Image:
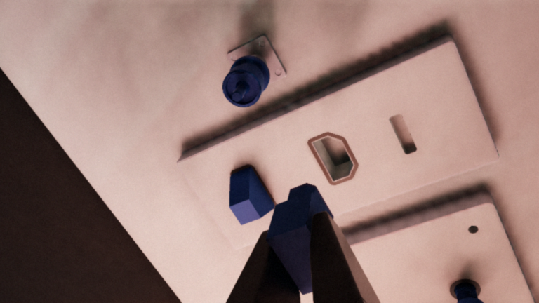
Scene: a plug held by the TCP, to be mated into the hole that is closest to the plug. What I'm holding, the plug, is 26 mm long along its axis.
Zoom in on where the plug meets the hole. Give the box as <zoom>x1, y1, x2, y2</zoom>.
<zoom>250, 80, 460, 290</zoom>
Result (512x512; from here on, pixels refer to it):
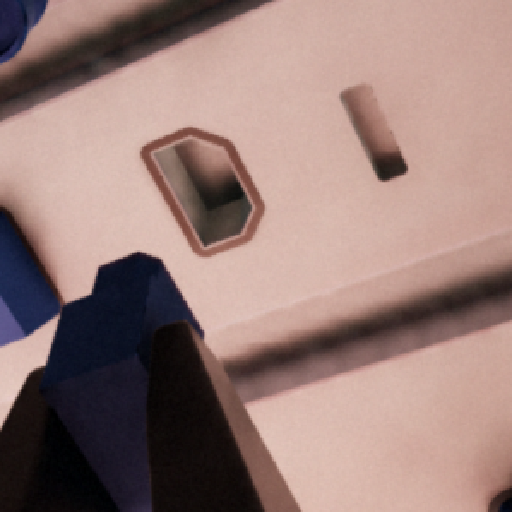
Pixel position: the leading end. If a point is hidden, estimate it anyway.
[155, 306]
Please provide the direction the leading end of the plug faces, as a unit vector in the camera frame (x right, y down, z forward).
[0.18, -0.48, 0.86]
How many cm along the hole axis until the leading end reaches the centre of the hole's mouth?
3.88 cm
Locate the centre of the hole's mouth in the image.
[207, 190]
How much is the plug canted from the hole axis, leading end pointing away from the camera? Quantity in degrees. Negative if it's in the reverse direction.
-1
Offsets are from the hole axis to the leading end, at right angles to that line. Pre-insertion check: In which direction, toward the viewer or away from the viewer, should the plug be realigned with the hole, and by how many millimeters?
Away from the viewer, 3.2 mm
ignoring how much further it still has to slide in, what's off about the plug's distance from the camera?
it's too close
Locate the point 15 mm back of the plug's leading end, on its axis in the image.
[143, 379]
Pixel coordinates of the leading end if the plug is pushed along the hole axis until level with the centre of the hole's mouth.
[177, 168]
